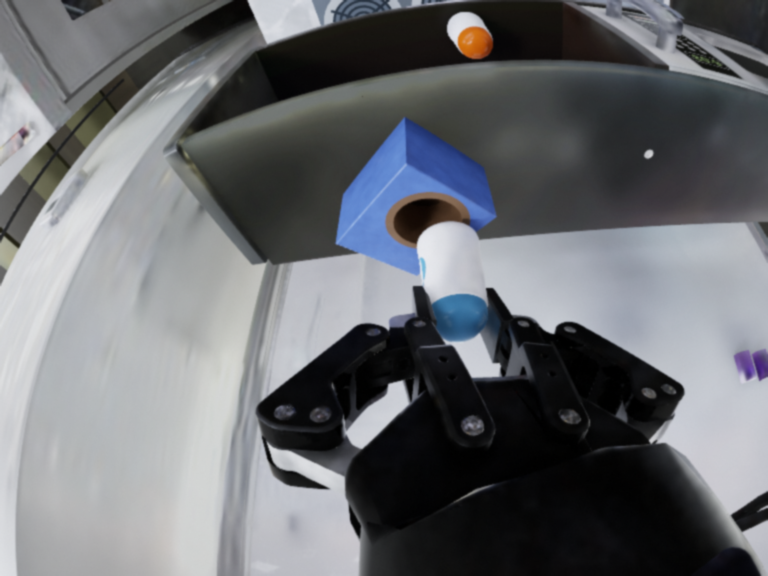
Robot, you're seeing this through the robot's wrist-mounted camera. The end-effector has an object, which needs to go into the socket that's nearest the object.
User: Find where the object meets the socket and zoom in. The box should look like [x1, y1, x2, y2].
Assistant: [360, 170, 570, 380]
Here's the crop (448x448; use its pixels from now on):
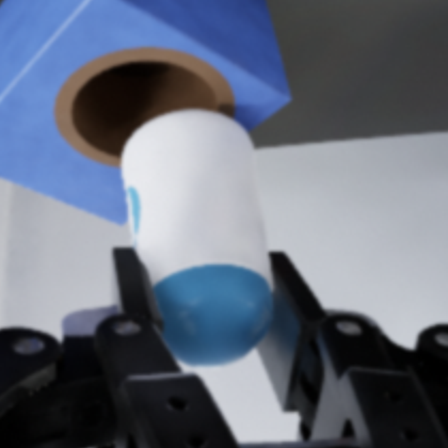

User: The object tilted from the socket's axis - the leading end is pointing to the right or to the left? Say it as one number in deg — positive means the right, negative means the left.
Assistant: -2

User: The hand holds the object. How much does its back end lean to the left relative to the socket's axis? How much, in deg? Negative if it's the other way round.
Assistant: -2

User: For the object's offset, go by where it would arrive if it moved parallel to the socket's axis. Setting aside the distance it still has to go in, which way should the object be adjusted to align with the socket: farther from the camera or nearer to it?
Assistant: Nearer

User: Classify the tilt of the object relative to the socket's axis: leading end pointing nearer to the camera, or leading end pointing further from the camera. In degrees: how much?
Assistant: further, 6 degrees
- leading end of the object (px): (186, 153)
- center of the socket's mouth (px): (145, 114)
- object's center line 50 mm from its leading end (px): (210, 318)
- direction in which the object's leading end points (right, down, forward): [0.02, -0.80, 0.61]
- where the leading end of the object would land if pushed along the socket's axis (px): (185, 142)
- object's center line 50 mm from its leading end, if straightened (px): (202, 329)
